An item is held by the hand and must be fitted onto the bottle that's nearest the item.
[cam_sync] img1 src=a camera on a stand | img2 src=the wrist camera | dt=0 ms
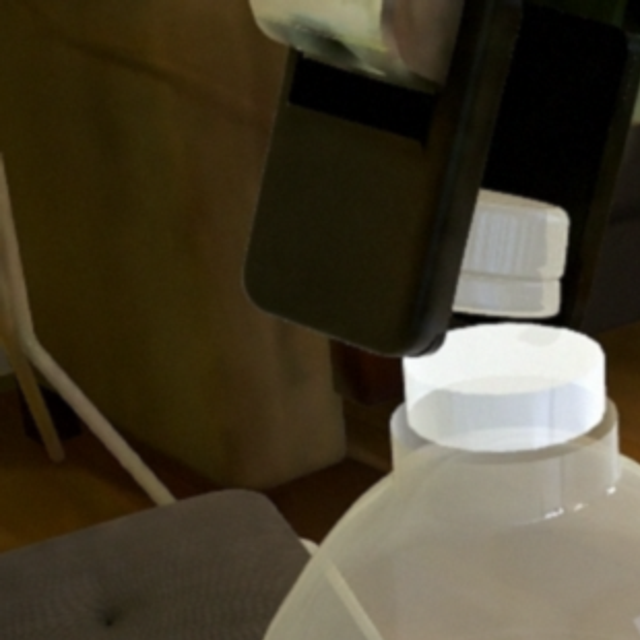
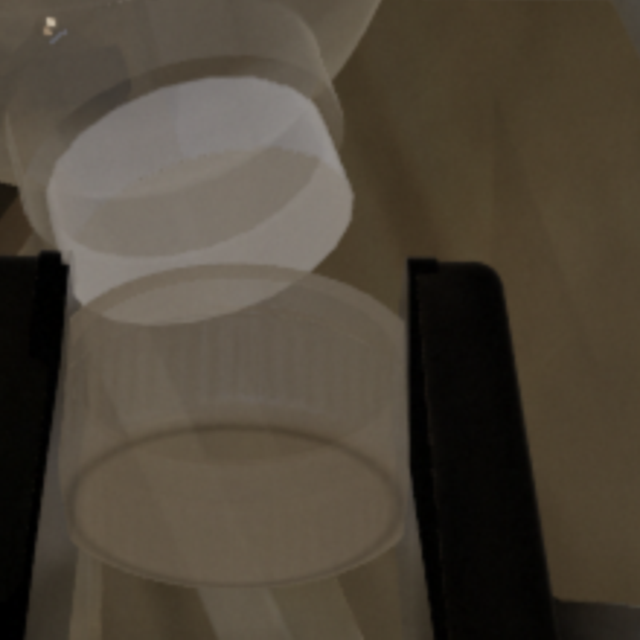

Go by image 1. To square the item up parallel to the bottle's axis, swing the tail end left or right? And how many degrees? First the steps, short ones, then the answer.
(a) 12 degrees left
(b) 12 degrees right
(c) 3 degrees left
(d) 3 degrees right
Leading end at [432, 291]
10 mm back along its center line: [447, 201]
If it were straight, that would be at [427, 203]
The difference has a component of 19.5 px right
At about 9.35 px/mm, that's 19.5 / 9.35 = 2.1 mm
Its tail end leans asin(2.1 / 10) = 12° that way, so its leading end points left
=> a
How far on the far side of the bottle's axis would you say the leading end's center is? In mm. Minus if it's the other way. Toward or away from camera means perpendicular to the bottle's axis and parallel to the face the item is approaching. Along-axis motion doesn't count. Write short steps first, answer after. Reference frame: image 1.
Image 1: leading end at [432, 291], bottle at [503, 355]
Image 2: leading end at [235, 372], bottle at [211, 243]
Let g be the gap along the axis, d the offset away from image 1's camera, and s the offset to the right in image 1
s ≈ -7.3 mm
In image 1 it looks 7.4 mm out along the axis: 0.94 g + 0.35 d + 0.01 s = 7.4
In image 2 it looks -1.2 mm across the axis (right is positive): -0.92 d - 0.39 s = -1.2
Solving: g = 6.3 mm, d = 4.4 mm
=> 4.4
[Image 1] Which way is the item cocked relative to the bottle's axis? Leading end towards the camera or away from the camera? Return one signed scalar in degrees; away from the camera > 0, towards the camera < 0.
-12
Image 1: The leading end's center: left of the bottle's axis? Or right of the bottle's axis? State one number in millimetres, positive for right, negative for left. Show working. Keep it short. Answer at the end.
Leading end at [432, 291], bottle at [503, 355]
Gap along the axis ≈ 6.2 mm
Pushed straight on, it lands at [436, 345]
Its miss has a component of 67.0 px left
Scale that way ≈ 9.15 px/mm
Offset = 67.0 / 9.15 = 7.3 mm
=> -7.3
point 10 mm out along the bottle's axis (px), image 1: [499, 268]
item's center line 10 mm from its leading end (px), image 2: [234, 494]
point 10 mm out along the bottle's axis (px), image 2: [249, 360]
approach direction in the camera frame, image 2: [-0.28, -0.76, 0.59]
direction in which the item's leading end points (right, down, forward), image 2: [0.00, -0.74, 0.67]
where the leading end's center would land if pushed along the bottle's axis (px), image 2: [214, 303]
